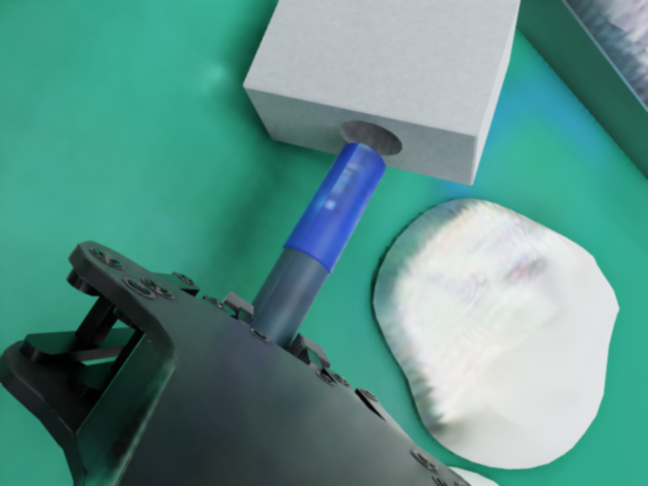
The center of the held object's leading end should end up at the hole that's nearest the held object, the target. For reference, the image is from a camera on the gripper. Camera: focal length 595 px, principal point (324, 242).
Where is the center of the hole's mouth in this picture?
(370, 138)

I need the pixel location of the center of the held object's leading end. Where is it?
(365, 156)

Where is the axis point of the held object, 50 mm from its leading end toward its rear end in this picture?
(293, 282)

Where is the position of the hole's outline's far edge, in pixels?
(365, 151)

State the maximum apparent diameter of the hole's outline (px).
66 px

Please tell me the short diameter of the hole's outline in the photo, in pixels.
29 px

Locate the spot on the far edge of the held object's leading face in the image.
(361, 166)

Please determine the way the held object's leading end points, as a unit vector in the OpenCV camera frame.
[0.47, -0.83, 0.32]

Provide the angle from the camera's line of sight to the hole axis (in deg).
65°

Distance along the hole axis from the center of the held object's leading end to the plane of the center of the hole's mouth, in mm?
6.6 mm

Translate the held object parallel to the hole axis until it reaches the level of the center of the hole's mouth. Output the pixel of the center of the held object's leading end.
(371, 139)

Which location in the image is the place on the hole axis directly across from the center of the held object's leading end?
(364, 155)

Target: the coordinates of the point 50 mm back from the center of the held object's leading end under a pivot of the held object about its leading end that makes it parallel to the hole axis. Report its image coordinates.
(316, 295)

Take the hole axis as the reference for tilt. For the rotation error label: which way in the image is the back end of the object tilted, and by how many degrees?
Left, 9°

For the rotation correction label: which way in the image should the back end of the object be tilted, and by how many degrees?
Right, 9°

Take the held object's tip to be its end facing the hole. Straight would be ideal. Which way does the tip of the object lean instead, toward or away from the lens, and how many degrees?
Away from the lens, 4°

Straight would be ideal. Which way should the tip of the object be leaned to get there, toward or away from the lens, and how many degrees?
Toward the lens, 4°

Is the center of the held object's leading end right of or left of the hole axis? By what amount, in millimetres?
Right, 0.4 mm

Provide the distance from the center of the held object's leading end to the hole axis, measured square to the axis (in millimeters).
0.4 mm
